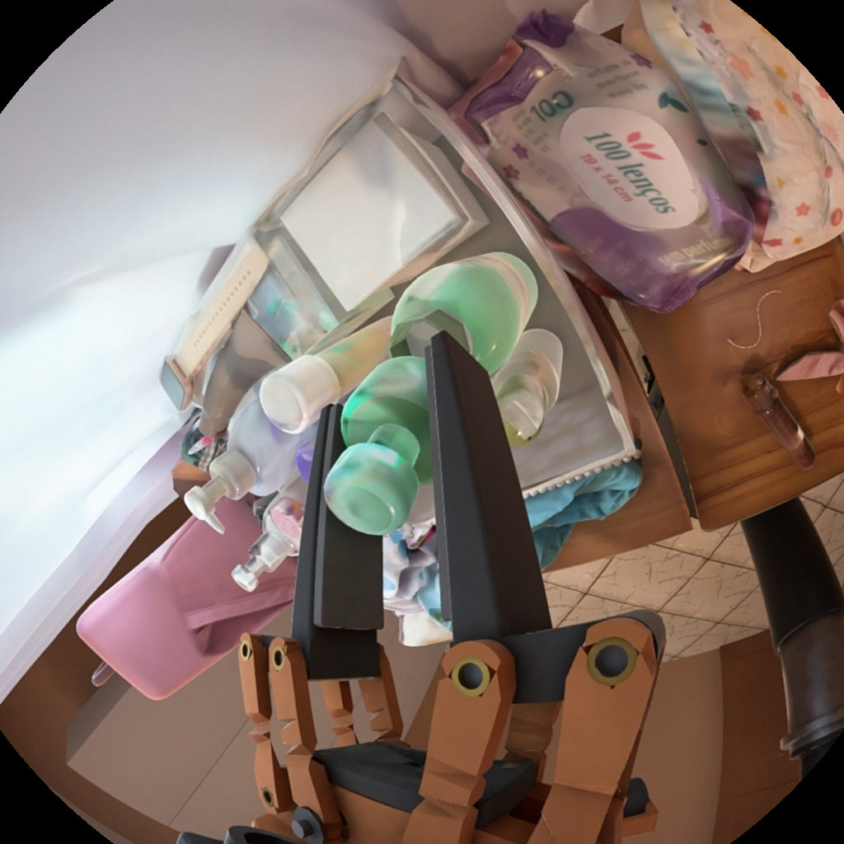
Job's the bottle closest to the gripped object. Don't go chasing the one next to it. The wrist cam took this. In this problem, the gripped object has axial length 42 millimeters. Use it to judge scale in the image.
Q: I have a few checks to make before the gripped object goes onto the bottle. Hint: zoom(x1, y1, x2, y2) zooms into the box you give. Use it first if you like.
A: zoom(260, 250, 550, 540)
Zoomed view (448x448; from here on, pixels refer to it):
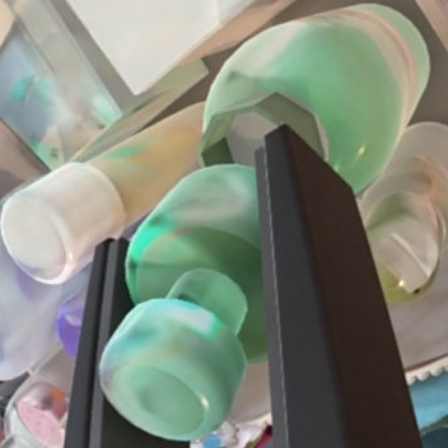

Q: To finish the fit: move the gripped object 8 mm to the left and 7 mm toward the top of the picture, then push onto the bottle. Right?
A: No. Tilt the gripped object's back end 7° to the left and 3° toward the top of the picture, pivoting on its leading end. Then make that move, and guide it straight on.

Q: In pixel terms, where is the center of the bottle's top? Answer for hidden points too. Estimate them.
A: [250, 163]

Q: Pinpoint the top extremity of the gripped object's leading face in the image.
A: [238, 163]

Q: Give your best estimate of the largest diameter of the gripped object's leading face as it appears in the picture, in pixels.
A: 173 px

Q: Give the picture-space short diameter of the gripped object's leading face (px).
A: 142 px

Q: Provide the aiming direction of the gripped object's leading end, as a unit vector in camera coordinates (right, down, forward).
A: [0.26, -0.54, 0.80]

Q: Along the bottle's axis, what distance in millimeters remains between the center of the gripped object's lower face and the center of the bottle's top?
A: 25 mm

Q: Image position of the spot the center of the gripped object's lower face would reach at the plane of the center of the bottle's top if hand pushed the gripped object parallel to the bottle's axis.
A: [283, 195]
